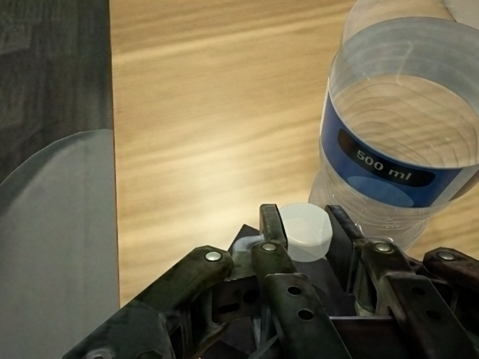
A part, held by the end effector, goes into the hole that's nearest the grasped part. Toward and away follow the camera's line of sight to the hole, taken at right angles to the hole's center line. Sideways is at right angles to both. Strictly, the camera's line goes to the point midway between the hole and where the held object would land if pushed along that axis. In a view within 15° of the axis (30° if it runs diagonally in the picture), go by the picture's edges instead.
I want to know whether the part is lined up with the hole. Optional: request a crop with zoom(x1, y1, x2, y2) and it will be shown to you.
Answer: zoom(170, 179, 350, 359)
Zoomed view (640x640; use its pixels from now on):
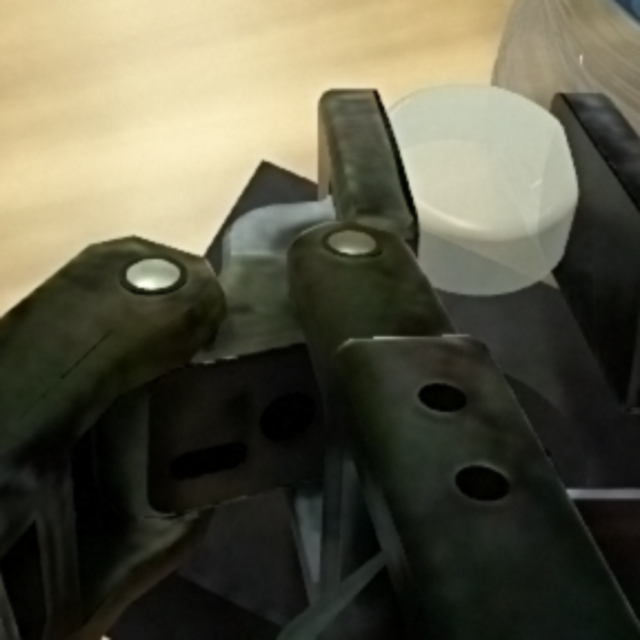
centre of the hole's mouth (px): (494, 440)
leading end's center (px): (465, 213)
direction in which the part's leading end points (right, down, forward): [-0.02, 0.77, 0.64]
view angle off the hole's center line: 47°
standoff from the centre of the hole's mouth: 33.9 mm
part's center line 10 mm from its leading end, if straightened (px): (493, 151)
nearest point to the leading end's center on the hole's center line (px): (590, 259)
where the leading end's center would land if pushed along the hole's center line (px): (382, 397)
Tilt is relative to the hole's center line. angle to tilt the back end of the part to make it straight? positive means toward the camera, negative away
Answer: -13°
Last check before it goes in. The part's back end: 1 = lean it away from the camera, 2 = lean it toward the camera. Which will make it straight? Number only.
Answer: 1
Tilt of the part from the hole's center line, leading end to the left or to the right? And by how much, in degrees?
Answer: right, 8°
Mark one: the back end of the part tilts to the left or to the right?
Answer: left
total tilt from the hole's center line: 15°
